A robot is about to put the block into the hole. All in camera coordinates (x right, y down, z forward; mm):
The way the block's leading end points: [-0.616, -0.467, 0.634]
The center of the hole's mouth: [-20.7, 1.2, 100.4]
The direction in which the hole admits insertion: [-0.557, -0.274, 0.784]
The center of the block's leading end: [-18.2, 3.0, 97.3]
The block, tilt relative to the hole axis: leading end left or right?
Left
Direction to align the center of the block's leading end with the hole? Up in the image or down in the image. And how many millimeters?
Up, 1 mm
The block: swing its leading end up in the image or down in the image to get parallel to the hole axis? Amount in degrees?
Down, 13 degrees
